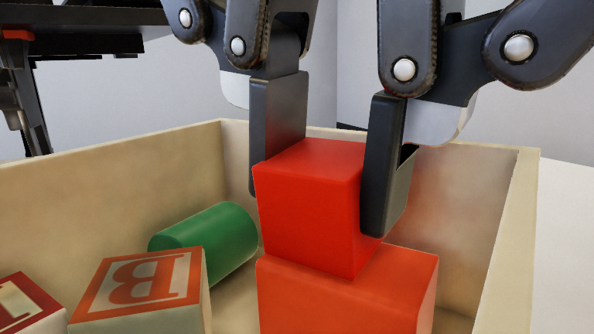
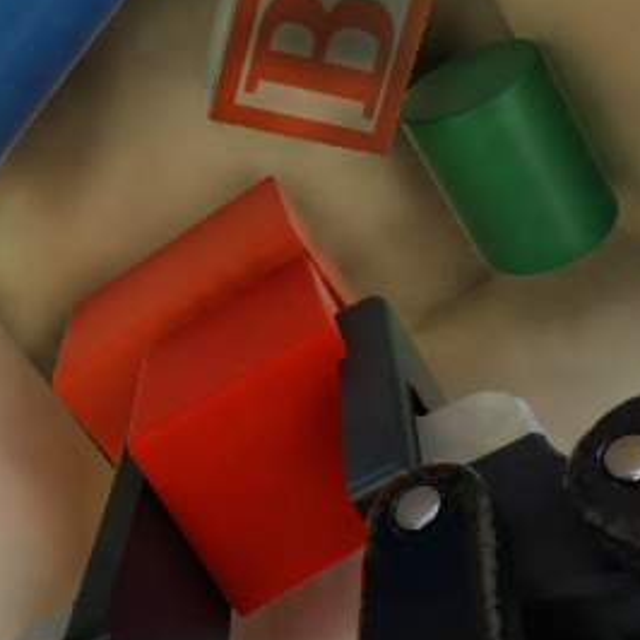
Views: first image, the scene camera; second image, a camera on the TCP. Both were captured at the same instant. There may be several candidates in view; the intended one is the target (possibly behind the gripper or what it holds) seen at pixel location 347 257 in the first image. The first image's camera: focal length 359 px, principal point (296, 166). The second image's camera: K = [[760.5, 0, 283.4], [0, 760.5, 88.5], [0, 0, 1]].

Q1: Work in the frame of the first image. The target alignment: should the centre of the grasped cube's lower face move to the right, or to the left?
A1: right
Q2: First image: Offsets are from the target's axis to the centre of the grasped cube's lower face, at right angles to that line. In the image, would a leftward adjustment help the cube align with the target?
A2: No
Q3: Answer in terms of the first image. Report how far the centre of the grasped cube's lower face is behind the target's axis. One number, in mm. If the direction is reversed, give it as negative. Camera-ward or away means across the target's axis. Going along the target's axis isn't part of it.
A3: +5.7
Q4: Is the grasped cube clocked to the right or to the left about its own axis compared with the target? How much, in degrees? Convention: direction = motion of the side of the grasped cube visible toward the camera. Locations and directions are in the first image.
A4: left, 4 deg
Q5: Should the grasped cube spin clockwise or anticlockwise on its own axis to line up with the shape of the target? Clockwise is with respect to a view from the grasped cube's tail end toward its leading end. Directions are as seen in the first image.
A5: anticlockwise
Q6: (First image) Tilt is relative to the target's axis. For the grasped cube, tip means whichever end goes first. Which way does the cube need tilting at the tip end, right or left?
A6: Left
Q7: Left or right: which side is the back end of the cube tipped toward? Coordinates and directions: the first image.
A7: Left
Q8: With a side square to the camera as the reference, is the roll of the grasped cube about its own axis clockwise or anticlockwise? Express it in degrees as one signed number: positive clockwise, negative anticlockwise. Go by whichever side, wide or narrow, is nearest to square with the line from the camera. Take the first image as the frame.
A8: +31
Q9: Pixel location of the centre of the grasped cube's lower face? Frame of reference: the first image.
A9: (329, 241)
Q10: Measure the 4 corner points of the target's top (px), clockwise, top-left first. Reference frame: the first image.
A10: (253, 260), (302, 221), (440, 253), (418, 312)
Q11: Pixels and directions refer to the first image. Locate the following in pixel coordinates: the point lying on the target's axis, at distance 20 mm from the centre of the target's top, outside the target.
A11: (348, 194)
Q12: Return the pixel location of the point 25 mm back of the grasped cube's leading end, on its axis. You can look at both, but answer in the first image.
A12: (323, 168)
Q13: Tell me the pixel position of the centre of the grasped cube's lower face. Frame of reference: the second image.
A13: (268, 368)
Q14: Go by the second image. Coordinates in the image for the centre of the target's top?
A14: (220, 374)
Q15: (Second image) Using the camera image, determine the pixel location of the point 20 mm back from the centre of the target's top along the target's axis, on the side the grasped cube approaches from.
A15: (227, 455)
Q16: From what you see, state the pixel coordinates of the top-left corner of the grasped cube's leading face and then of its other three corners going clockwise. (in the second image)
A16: (144, 343), (303, 249), (388, 392), (234, 483)
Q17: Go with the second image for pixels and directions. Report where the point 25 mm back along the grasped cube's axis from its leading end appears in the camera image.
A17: (282, 458)
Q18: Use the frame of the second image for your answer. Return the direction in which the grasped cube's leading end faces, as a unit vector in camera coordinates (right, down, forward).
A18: [-0.09, -0.12, 0.99]
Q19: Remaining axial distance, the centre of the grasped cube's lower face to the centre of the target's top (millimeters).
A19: 1.8 mm
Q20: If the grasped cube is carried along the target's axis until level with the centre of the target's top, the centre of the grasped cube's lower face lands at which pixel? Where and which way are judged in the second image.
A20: (267, 362)
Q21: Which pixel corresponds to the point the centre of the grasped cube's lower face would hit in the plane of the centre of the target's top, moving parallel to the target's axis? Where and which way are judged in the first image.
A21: (329, 246)
